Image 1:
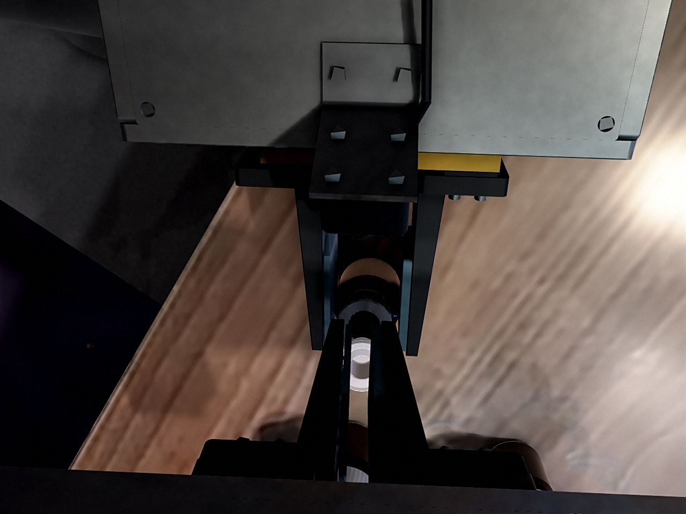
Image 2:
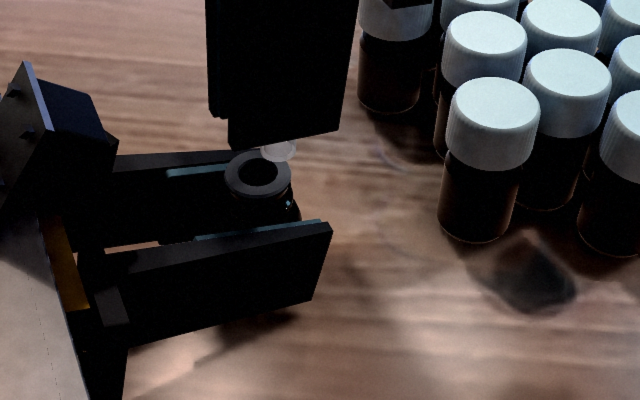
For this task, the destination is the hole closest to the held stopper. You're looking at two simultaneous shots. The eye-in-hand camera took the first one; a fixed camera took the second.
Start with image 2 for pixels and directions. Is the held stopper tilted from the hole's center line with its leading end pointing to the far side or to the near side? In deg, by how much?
near side, 3°
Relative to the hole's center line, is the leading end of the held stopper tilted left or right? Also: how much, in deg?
0°
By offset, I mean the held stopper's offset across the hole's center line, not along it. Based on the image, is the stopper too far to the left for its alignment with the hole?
No
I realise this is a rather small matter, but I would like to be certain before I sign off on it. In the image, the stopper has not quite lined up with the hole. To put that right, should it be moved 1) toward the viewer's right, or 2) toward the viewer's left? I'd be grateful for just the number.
2
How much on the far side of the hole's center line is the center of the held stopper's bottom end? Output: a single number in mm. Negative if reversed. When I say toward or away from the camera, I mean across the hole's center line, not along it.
2
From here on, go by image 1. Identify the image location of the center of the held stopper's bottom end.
(361,350)
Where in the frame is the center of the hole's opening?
(364,326)
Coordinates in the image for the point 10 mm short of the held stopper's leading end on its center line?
(361,364)
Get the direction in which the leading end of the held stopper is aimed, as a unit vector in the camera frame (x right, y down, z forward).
[0.03, -0.28, 0.96]
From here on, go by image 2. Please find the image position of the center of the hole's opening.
(257,172)
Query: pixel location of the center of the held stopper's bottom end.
(278,150)
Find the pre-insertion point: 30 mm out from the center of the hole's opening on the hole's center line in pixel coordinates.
(253,88)
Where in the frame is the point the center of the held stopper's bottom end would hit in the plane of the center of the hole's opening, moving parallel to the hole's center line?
(278,166)
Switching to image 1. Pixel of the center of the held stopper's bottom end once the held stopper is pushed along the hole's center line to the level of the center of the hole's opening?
(362,343)
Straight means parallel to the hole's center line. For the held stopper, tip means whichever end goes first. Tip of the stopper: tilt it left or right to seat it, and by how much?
Right by 3°
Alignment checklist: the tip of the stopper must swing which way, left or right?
right
